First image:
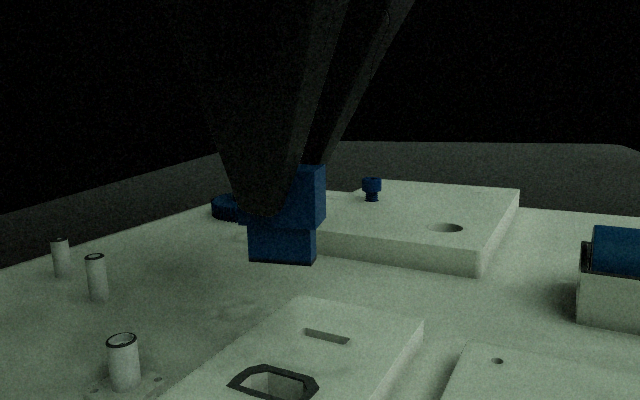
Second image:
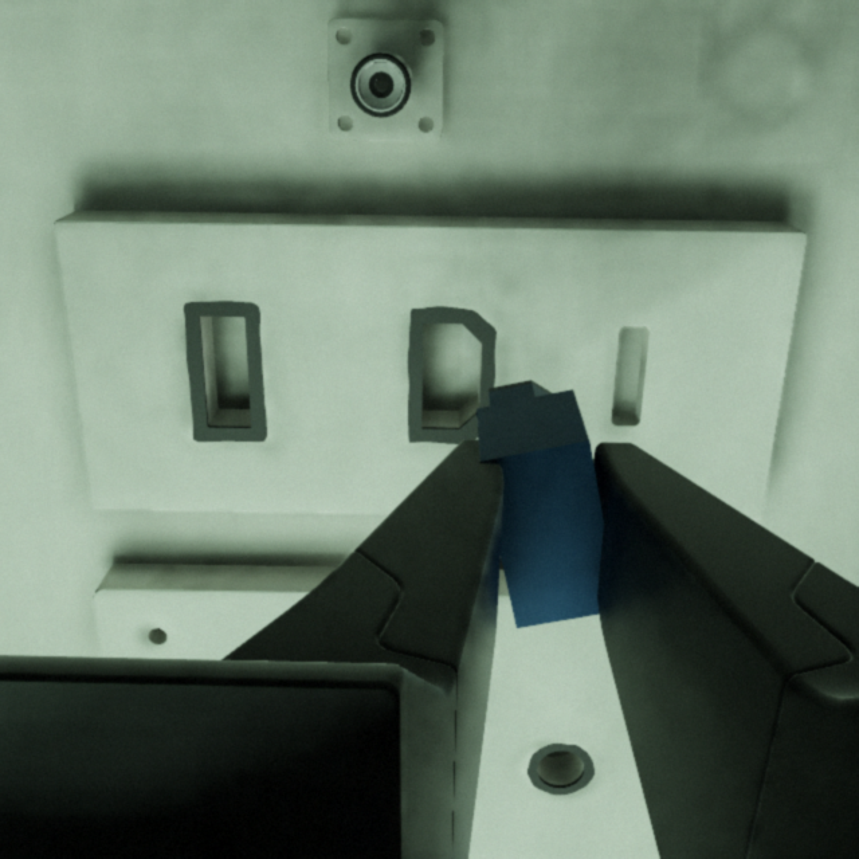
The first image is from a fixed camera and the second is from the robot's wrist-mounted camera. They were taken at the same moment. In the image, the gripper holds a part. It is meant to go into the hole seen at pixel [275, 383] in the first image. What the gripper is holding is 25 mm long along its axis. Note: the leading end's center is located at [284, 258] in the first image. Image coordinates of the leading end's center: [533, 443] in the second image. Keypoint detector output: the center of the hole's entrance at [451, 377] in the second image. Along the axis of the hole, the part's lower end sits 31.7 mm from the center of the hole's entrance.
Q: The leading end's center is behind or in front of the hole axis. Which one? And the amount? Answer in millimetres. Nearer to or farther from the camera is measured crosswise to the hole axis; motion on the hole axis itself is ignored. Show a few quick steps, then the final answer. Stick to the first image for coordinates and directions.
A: The first image: leading end at [284, 258], hole at [275, 383]
The second image: leading end at [533, 443], hole at [451, 377]
Let g be the gap along the axis, d the offset away from the first image's camera, and s the offset to the right in the first image
s ≈ 3.8 mm
In the first image it looks 31.9 mm out along the axis: 0.84 g + 0.54 d - 0.01 s = 31.9
In the second image it looks 10.4 mm across the axis (right is positive): 0.87 d + 0.49 s = 10.4
Solving: g = 31.7 mm, d = 9.8 mm
Final answer: behind, 9.8 mm
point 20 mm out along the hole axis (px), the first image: [272, 314]
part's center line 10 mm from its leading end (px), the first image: [283, 223]
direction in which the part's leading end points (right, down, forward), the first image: [0.02, 0.97, 0.24]
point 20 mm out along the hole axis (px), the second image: [453, 423]
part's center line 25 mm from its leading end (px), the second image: [551, 536]
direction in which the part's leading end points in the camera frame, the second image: [0.03, -0.39, 0.92]
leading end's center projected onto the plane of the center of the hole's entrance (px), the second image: [515, 366]
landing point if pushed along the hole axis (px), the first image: [288, 362]
